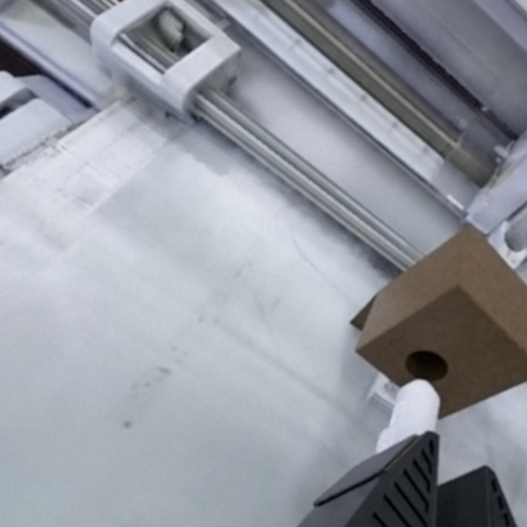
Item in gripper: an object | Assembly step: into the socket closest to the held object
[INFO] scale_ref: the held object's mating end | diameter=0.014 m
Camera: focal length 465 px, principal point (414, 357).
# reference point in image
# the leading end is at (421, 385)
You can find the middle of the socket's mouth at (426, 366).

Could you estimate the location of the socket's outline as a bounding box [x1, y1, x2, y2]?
[405, 350, 448, 381]

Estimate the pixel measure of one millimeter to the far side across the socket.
1.9

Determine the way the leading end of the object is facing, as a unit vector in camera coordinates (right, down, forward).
[0.19, -0.79, 0.59]

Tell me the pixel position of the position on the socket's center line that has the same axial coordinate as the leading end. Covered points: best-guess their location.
(419, 396)

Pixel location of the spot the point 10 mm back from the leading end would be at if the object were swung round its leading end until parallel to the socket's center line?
(415, 407)

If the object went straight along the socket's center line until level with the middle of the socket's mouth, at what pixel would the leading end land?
(428, 354)

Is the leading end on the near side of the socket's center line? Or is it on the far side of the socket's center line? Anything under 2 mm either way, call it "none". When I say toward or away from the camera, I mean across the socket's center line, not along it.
Near side

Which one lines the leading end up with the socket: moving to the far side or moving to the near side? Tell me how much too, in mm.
6.2 mm to the far side

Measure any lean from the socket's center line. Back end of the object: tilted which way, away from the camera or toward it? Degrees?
Away from the camera, 8°

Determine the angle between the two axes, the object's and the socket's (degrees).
8
